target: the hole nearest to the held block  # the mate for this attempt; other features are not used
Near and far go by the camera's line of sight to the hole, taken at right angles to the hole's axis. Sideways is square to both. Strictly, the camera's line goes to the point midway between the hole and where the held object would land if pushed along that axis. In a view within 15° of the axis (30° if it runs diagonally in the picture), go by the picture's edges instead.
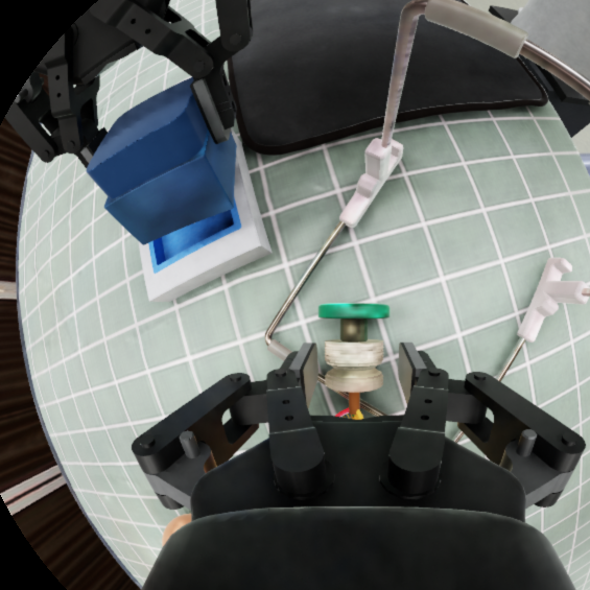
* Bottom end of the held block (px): (189, 190)
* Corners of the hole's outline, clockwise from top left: (147, 189), (217, 147), (234, 224), (157, 266)
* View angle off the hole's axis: 41.6°
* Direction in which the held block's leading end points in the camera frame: [0.02, 0.35, 0.94]
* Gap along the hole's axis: 14.2 mm
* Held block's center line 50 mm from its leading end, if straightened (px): (140, 154)
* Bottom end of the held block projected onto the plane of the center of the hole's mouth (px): (200, 197)
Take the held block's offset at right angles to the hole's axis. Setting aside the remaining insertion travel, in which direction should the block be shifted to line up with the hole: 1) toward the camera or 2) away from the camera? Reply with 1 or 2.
2
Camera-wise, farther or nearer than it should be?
Nearer
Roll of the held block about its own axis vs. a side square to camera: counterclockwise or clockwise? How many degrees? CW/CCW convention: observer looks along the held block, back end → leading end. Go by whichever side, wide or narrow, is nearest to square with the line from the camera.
Clockwise, 27.4°
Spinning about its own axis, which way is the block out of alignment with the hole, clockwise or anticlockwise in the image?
It's out clockwise.
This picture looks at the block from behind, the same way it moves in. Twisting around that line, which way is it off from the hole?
Clockwise.
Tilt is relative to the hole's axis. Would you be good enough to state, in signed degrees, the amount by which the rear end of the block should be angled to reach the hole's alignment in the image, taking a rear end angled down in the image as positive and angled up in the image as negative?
+15.9°
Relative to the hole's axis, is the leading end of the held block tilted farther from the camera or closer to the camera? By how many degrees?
Closer, 13.3°
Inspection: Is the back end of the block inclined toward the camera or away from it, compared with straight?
The back end is inclined 13.3° away from the camera.
